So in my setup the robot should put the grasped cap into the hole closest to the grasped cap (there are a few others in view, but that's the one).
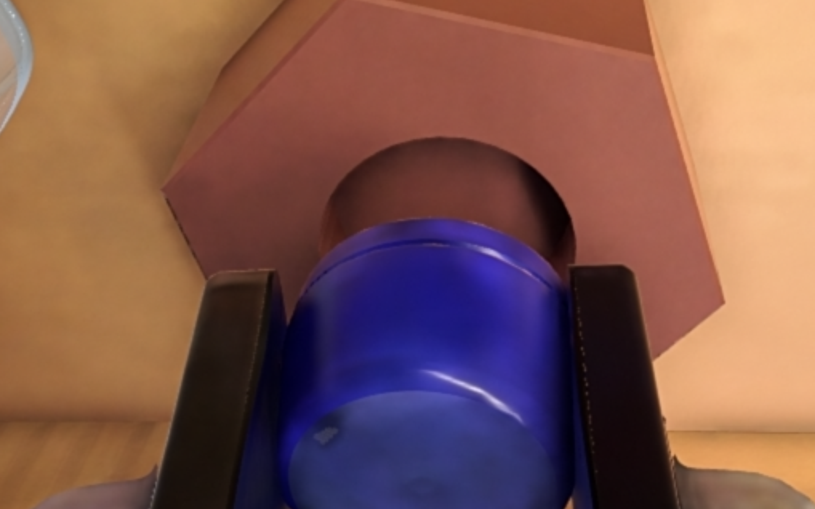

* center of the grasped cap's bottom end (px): (437, 322)
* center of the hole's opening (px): (447, 250)
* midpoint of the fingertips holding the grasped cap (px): (428, 333)
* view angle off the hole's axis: 33.5 degrees
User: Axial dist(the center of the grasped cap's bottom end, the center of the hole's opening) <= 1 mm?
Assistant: no
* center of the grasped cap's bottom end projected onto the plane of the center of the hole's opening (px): (449, 210)
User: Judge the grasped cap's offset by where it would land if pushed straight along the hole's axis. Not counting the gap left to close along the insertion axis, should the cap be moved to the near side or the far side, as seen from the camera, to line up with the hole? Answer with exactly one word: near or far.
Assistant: far
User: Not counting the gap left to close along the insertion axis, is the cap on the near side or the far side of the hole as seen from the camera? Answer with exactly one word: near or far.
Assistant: near
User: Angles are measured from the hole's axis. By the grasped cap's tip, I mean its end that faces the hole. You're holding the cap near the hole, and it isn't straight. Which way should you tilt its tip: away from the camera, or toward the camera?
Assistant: away
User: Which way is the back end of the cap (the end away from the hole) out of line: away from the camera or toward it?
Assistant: Away from the camera
